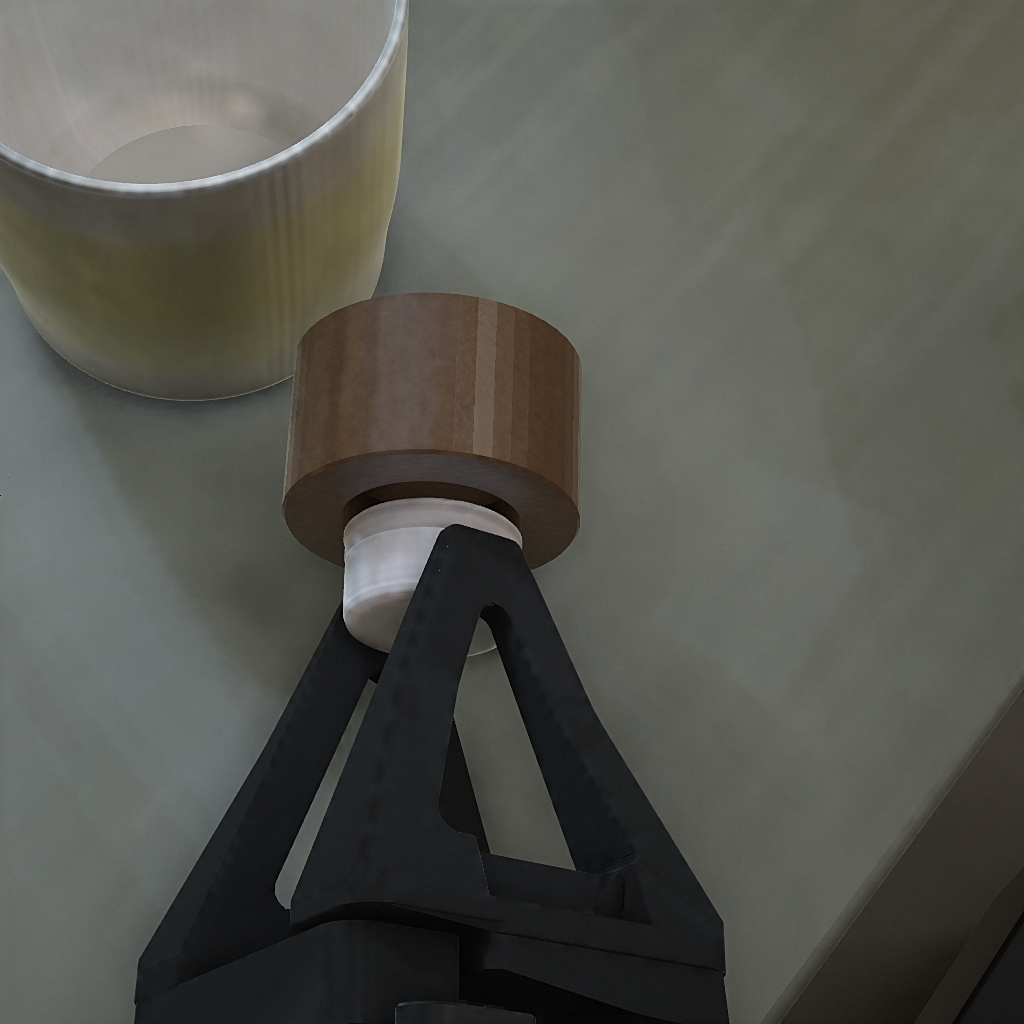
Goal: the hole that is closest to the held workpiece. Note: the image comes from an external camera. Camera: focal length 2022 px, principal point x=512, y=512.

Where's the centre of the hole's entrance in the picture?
x=431, y=523
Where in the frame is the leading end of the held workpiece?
x=433, y=537
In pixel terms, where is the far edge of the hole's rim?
x=429, y=561
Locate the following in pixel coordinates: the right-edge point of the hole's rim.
x=521, y=527
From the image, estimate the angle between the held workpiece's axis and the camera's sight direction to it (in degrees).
64
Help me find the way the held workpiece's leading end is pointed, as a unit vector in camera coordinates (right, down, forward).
[0.03, -0.89, 0.45]
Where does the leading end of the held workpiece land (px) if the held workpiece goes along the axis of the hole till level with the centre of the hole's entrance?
x=433, y=522
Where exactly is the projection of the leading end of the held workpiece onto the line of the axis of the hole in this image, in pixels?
x=430, y=538
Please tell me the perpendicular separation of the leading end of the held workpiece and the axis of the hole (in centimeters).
0.06
